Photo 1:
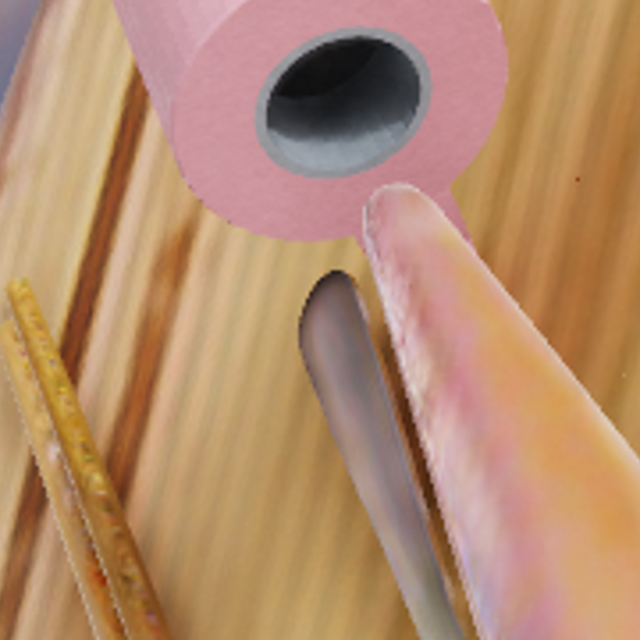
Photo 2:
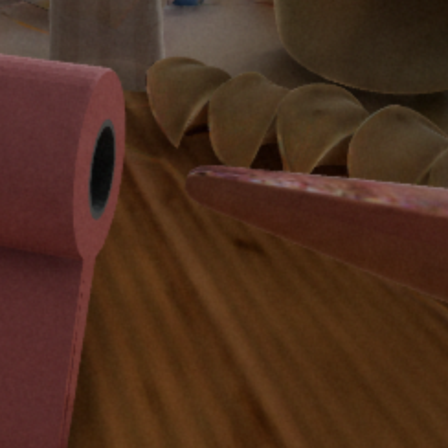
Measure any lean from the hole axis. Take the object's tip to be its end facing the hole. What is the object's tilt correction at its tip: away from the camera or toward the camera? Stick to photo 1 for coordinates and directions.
The tip needs 5° away from the camera.
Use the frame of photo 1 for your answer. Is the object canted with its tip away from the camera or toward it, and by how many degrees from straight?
Tip toward the camera, 5°
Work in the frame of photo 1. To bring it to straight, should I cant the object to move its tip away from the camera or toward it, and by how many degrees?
Tip away from the camera, 5°
